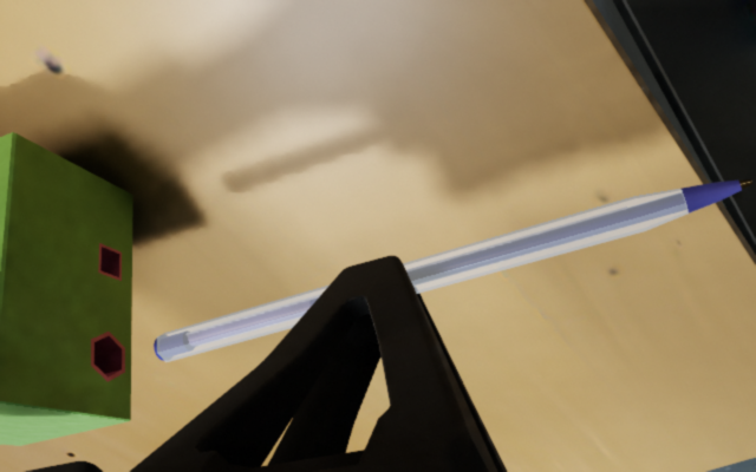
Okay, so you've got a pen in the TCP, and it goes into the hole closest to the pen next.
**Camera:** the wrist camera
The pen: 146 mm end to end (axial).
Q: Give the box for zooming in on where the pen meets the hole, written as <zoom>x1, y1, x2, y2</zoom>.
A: <zoom>30, 222, 280, 472</zoom>
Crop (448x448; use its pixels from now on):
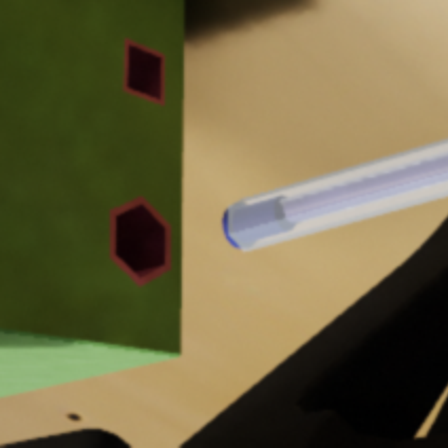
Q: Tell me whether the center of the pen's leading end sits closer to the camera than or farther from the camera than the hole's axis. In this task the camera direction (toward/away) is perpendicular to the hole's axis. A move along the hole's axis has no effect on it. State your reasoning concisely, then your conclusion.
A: Leading end at (235, 230), hole at (141, 240)
Gap along the axis ≈ 15.7 mm
Pushed straight in, it lands at (152, 251)
Its miss has a component of 8.1 px farther from the camera
Scale that way ≈ 4.64 px/mm
Offset = 8.1 / 4.64 = 1.7 mm
Final answer: farther
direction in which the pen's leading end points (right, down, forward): [-0.90, 0.28, 0.33]
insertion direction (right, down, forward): [-0.91, 0.26, 0.33]
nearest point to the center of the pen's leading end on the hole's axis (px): (225, 218)
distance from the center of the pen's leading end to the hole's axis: 2.7 mm
